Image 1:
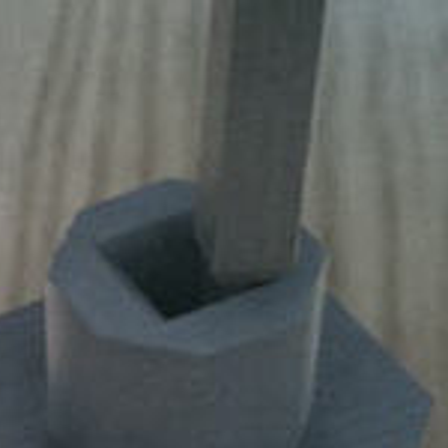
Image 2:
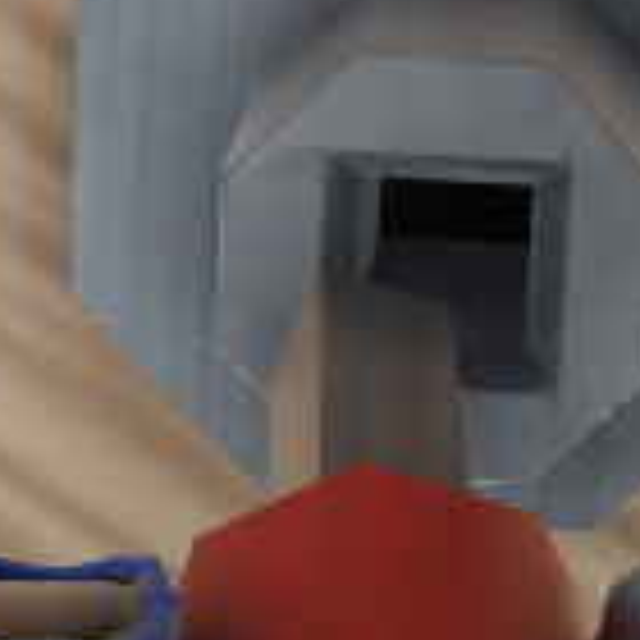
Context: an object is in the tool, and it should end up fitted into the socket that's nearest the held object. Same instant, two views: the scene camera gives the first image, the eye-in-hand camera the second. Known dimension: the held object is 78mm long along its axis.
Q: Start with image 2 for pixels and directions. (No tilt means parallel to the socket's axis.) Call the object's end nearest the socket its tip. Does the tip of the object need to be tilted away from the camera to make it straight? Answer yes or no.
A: yes

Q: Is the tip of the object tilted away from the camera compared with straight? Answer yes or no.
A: no

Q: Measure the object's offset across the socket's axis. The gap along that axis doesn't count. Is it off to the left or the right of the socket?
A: left

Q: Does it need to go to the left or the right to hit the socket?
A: right

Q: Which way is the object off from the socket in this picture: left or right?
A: left

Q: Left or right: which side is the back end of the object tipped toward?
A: Right

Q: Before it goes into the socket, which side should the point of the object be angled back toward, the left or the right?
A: It should be angled back toward the right.

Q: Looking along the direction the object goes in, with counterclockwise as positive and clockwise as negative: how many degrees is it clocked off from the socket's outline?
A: -17.1°

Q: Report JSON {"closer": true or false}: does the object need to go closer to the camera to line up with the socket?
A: {"closer": true}
